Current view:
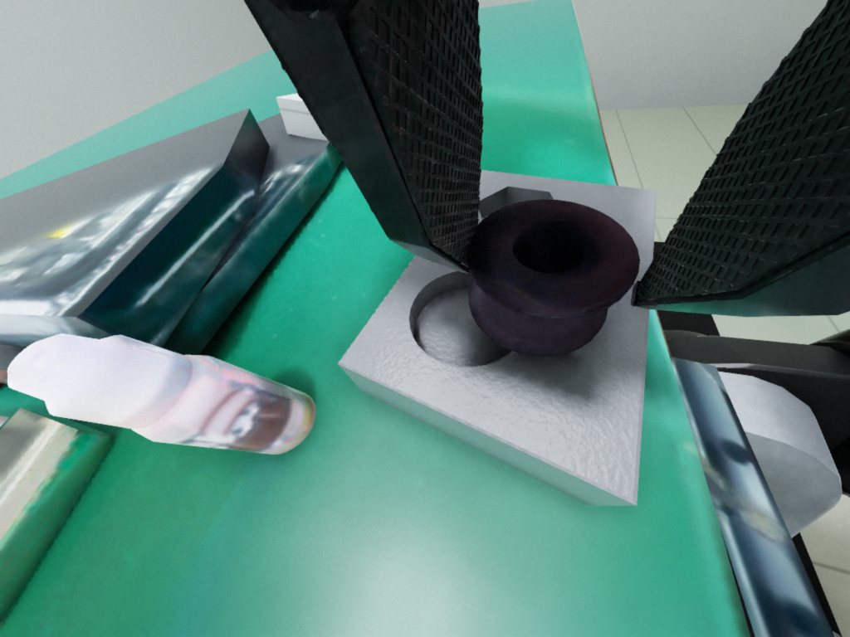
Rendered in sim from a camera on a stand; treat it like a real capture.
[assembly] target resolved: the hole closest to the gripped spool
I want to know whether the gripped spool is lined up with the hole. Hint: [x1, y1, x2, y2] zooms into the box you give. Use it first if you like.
[330, 80, 770, 520]
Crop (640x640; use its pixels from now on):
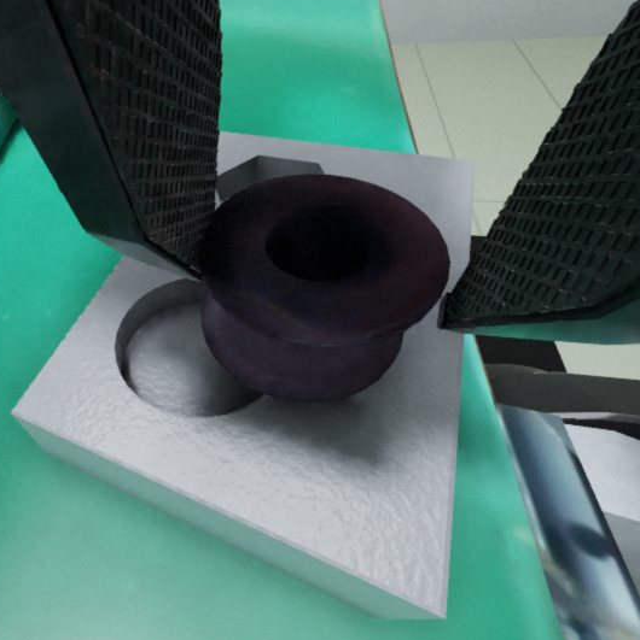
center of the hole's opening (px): (198, 338)
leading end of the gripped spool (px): (295, 315)
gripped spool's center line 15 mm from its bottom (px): (317, 251)
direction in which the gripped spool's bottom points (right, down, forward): [0.13, 0.55, 0.82]
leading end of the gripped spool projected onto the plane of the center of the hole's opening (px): (282, 354)
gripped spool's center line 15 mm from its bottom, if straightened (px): (317, 250)
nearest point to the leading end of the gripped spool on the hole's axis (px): (198, 299)
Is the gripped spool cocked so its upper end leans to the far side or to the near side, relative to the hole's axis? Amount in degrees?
near side, 1.3°
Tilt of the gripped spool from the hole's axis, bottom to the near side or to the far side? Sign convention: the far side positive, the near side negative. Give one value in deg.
1.3
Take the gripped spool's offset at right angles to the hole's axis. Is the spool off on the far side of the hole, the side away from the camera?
No
